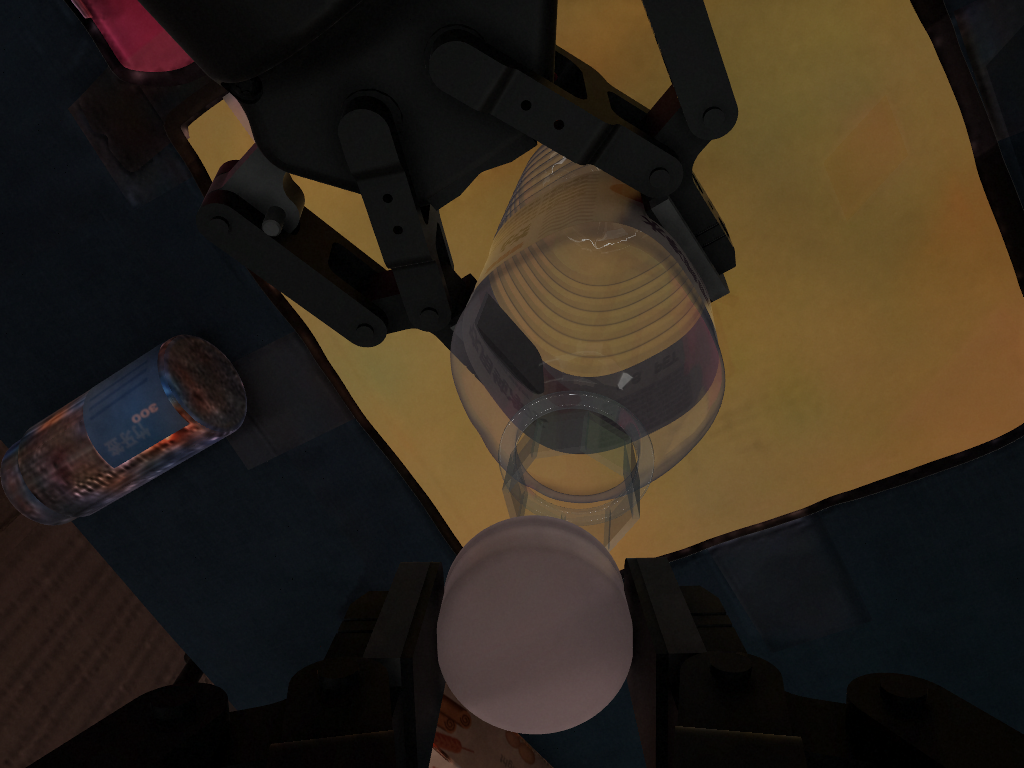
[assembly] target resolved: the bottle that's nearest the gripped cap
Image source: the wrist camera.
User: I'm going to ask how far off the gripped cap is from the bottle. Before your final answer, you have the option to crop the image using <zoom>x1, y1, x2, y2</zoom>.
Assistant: <zoom>290, 358, 700, 768</zoom>
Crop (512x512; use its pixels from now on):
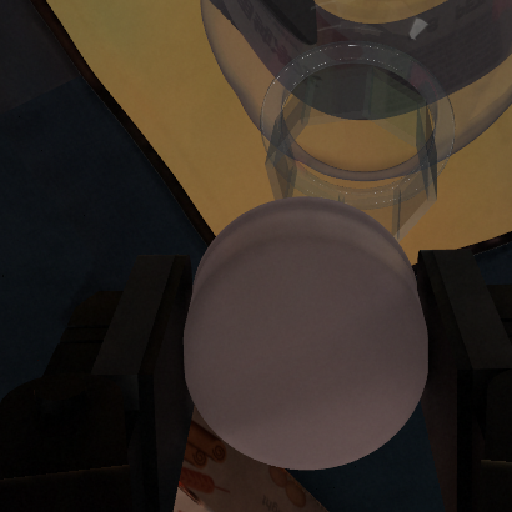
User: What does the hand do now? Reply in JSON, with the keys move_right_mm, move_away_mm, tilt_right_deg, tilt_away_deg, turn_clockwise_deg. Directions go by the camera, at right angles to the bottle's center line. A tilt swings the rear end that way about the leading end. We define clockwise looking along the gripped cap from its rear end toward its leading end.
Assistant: {"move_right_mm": 4.0, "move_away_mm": -7.9, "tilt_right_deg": -4, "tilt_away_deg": 18, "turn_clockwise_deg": 0}
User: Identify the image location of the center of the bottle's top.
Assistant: (350, 182)
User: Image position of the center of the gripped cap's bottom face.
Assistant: (304, 304)
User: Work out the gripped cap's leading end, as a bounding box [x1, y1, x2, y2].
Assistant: [192, 196, 417, 409]
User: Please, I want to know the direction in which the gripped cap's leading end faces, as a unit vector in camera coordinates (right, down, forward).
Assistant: [0.02, -0.18, 0.98]
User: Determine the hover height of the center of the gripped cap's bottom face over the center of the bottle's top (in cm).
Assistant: 1.99
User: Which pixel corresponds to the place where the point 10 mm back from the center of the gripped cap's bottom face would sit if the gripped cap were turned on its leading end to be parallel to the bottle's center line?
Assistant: (296, 354)
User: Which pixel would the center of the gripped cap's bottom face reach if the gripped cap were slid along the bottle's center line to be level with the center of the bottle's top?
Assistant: (318, 220)
